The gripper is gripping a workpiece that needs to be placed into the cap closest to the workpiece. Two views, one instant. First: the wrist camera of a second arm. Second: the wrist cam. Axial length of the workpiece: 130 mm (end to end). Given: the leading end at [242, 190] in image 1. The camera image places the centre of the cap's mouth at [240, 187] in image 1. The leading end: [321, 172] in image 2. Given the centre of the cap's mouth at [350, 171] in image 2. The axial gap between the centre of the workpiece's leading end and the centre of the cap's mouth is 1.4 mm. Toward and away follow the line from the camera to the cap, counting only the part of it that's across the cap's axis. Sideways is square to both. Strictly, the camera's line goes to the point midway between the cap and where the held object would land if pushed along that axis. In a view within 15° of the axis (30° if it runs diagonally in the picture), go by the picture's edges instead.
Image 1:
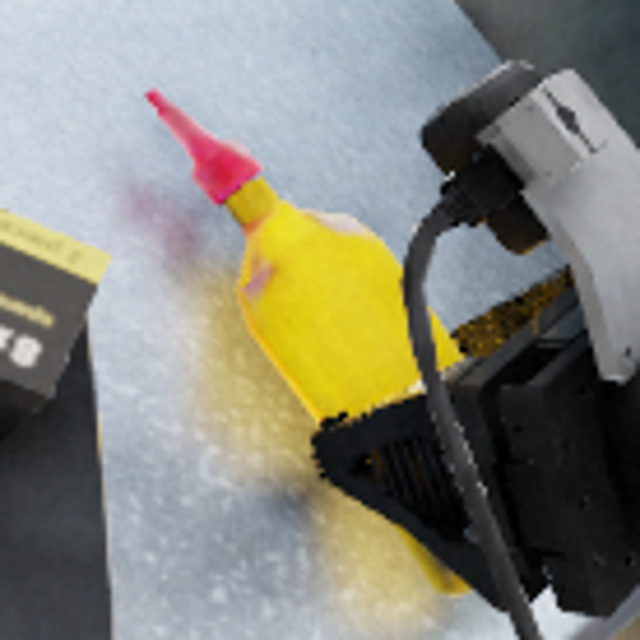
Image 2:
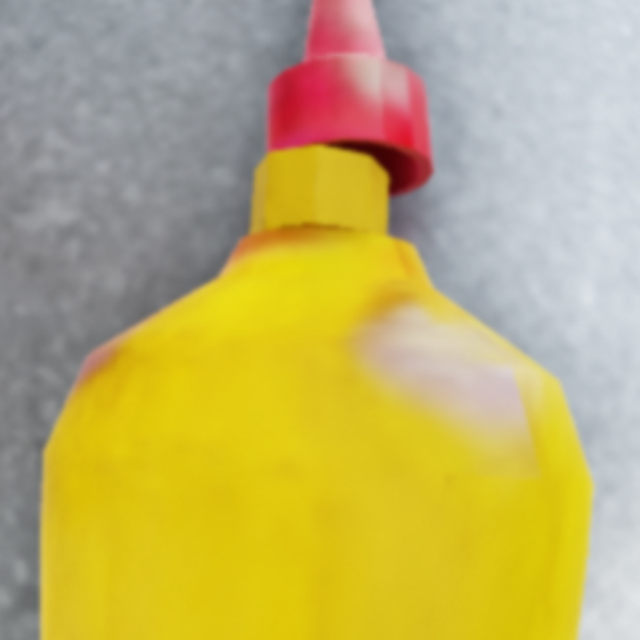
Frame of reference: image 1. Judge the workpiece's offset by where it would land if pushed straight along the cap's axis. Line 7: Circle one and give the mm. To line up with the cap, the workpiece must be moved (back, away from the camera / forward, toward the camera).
Back, away from the camera, 4.6 mm
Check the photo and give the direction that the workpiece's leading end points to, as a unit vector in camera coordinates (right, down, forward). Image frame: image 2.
[0.07, -1.00, -0.05]
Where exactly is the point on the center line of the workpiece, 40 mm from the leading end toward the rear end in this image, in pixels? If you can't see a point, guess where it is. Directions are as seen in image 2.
[300, 520]
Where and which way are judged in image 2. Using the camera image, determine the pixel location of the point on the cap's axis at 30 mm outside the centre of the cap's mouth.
[351, 419]
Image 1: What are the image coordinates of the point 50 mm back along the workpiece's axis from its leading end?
[348, 330]
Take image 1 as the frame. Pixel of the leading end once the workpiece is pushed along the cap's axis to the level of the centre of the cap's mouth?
[239, 186]
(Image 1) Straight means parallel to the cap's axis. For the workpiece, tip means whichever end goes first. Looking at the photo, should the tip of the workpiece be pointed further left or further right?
It should be pointed further left.
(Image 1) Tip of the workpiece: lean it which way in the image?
Left
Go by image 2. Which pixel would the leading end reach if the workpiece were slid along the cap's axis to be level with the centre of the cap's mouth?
[321, 161]
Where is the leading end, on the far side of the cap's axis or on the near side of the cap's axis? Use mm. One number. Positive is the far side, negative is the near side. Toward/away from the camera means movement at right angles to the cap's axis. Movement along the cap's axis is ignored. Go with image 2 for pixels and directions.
-3.1
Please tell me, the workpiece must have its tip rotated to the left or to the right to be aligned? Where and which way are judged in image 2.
To the left.
